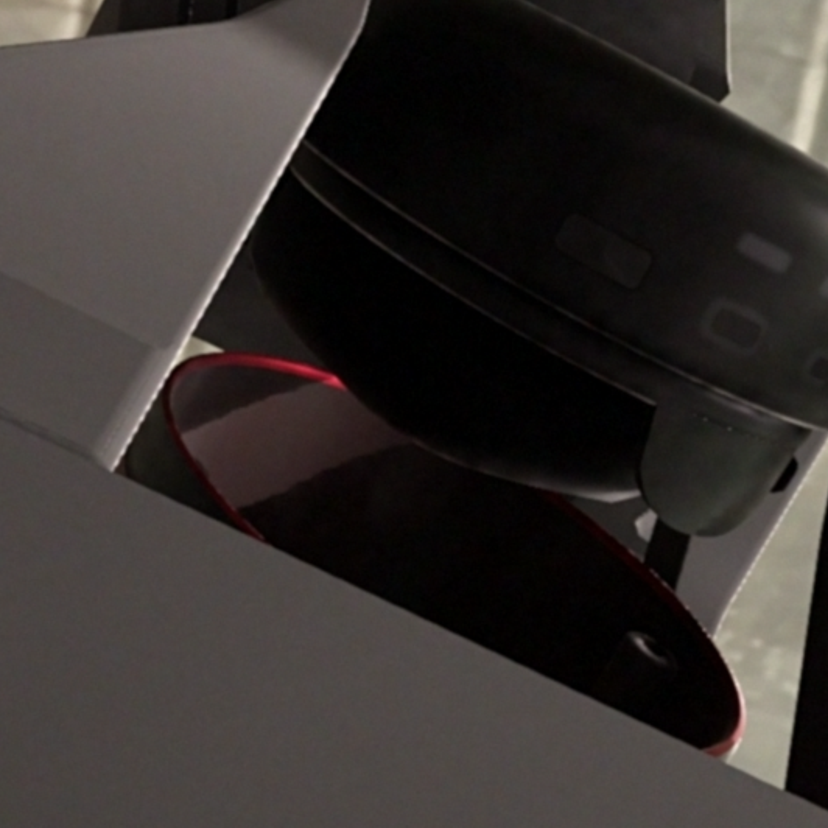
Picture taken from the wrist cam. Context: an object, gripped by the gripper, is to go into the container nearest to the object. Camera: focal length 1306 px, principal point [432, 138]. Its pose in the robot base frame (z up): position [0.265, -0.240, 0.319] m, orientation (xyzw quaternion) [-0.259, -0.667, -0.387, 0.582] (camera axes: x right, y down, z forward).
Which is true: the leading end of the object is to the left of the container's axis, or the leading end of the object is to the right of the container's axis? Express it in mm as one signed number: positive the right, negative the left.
-8.6

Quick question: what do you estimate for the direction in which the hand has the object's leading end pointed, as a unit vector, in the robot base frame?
[0.74, 0.61, -0.28]

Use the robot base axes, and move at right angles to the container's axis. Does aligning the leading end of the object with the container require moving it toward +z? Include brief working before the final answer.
Move to the right ≈ 8.6 mm, along [0.30, 0.08, 0.95]
Move further from the camera ≈ -8.6 mm, along [-0.60, 0.79, 0.12]
z: 8.6 × 0.95 + -8.6 × 0.12 = 7.1 mm
Answer: Yes

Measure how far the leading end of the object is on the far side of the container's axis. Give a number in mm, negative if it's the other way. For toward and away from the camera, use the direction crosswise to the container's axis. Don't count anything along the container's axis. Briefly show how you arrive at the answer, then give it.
Leading end at [426, 408], container at [455, 525]
Gap along the axis ≈ 6.4 mm
Pushed straight in, it lands at [397, 459]
Its miss has a component of 25.6 px further from the camera
Scale that way ≈ 2.97 px/mm
Offset = 25.6 / 2.97 = 8.6 mm
Answer: 8.6

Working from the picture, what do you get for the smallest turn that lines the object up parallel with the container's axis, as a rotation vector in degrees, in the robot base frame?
[0, 0, 0]
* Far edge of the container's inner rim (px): [488, 450]
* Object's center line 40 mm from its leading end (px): [608, 80]
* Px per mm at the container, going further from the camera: 3.2
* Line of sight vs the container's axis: 72°
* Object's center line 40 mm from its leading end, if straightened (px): [611, 82]
